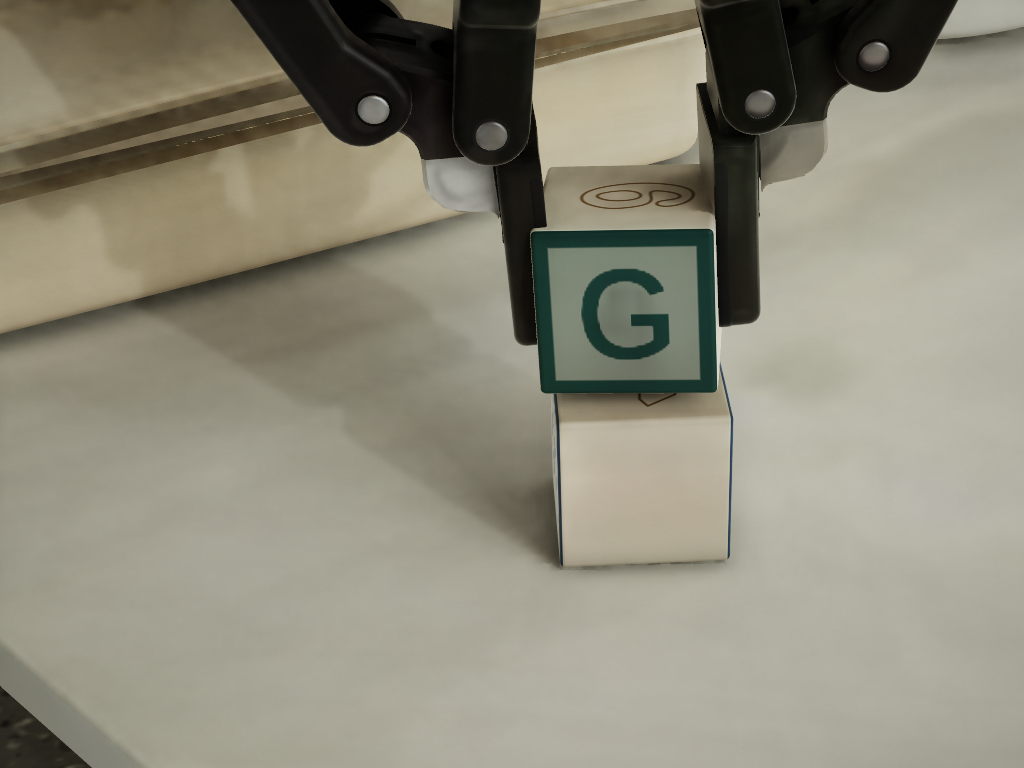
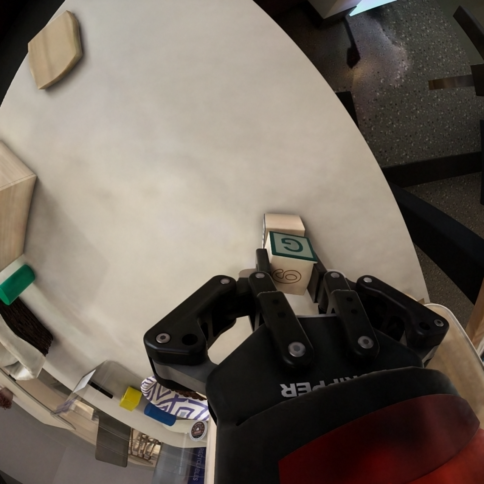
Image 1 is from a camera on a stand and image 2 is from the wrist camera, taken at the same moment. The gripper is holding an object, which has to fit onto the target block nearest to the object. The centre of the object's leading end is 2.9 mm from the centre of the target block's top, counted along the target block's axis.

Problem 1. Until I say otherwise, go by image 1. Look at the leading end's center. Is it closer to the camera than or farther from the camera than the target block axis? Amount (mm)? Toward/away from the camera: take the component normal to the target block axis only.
2 mm farther
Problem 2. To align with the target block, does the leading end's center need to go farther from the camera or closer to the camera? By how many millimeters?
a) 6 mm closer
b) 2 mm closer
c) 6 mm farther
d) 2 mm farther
b
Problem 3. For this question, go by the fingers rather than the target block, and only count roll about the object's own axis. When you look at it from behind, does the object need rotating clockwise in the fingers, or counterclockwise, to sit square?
counterclockwise
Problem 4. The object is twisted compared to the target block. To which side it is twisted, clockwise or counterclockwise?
Clockwise
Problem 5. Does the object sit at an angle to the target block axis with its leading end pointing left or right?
right
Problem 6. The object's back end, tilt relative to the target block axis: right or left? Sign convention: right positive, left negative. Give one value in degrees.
-2
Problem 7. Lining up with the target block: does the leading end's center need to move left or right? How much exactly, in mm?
1 mm right
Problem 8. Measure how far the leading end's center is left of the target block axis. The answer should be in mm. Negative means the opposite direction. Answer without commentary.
1
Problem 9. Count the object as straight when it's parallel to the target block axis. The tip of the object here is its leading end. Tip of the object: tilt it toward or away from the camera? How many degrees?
Away, 4°
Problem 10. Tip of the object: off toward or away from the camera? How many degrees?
Toward, 4°
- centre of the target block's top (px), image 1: (638, 375)
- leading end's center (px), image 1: (634, 355)
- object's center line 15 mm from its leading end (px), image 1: (630, 277)
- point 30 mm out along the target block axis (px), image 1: (637, 220)
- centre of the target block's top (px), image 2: (283, 246)
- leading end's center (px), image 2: (284, 251)
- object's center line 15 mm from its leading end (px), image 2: (286, 263)
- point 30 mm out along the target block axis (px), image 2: (287, 269)
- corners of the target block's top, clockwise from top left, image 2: (264, 227), (306, 229), (300, 265), (261, 263)
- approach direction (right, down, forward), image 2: [0.06, -0.45, 0.89]
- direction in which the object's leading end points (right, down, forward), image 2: [0.03, -0.52, 0.86]
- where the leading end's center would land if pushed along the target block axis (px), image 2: (283, 249)
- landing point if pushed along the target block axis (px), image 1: (634, 370)
